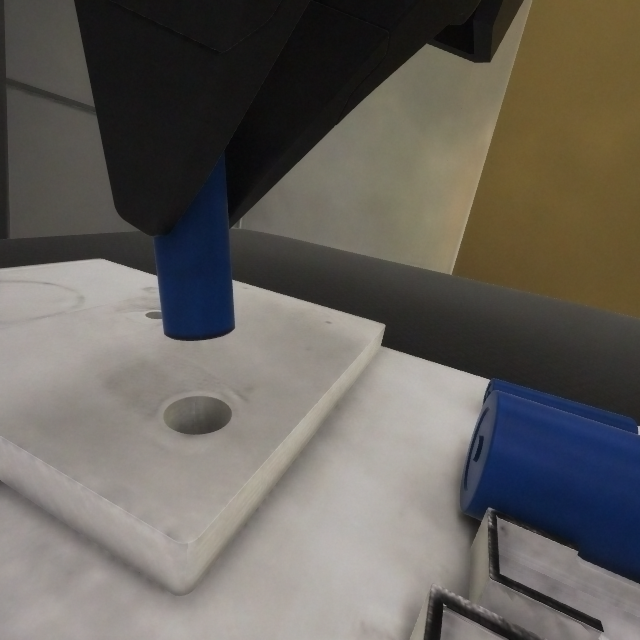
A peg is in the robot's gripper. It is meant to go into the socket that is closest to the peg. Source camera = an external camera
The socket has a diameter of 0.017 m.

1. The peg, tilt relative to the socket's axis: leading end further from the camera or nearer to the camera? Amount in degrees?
6.9° nearer

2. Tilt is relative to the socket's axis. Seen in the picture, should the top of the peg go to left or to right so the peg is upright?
right

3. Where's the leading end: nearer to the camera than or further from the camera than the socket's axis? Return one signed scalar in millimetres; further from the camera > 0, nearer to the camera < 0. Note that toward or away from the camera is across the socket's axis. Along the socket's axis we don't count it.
-4
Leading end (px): (200, 330)
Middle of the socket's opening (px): (198, 413)
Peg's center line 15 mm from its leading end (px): (194, 266)
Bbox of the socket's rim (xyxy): [163, 395, 231, 433]
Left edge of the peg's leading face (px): (164, 333)
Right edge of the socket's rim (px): (231, 412)
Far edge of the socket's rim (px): (199, 395)
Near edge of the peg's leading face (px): (199, 341)
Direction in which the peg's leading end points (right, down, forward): [0.00, 0.97, 0.26]
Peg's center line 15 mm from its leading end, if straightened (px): (204, 268)
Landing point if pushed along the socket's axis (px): (194, 421)
